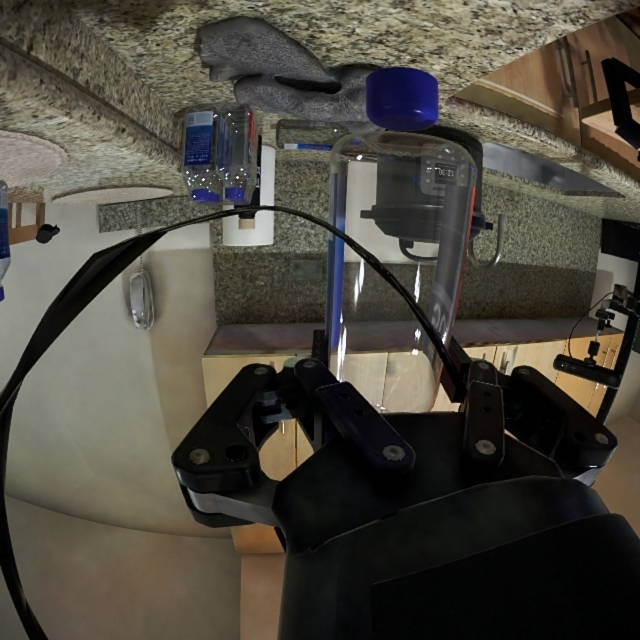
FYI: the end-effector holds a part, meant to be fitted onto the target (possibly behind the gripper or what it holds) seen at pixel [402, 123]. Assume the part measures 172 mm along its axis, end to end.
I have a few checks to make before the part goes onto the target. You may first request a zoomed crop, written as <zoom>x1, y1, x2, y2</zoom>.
<zoom>210, 0, 530, 320</zoom>
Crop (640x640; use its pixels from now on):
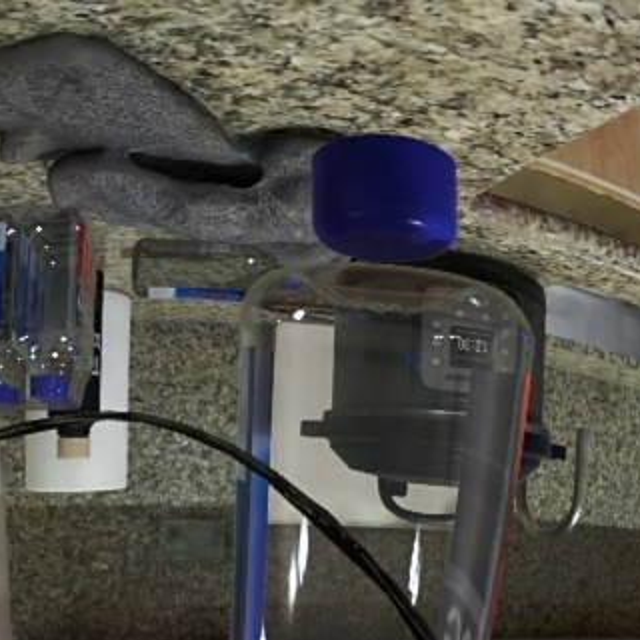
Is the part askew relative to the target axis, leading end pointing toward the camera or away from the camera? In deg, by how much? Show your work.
If it were straight, the part would be seen about 74° from end-on
It's seen about 82° from end-on
Its tail end leans 82 - 74 = 8° away from the camera, so its leading end points toward the camera
Answer: toward, 8 degrees
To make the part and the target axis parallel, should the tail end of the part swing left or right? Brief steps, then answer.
Leading end at (384, 279)
50 mm back along its center line: (370, 493)
If it were straight, that would be at (377, 497)
The difference has a component of 7.0 px left
At about 4.36 px/mm, that's 7.0 / 4.36 = 1.6 mm
Its tail end leans asin(1.6 / 50) = 2° that way, so its leading end points right
Answer: right
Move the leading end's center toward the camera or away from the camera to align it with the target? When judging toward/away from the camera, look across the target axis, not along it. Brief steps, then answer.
Leading end at (384, 279), target at (385, 246)
Gap along the axis ≈ 5.2 mm
Pushed straight on, it lands at (385, 258)
Its miss has a component of 11.5 px away from the camera
Scale that way ≈ 1.37 px/mm
Offset = 11.5 / 1.37 = 8.4 mm
Answer: toward
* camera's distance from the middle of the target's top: 14.3 cm
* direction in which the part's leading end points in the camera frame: [0.02, -0.90, -0.43]
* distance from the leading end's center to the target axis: 8.4 mm
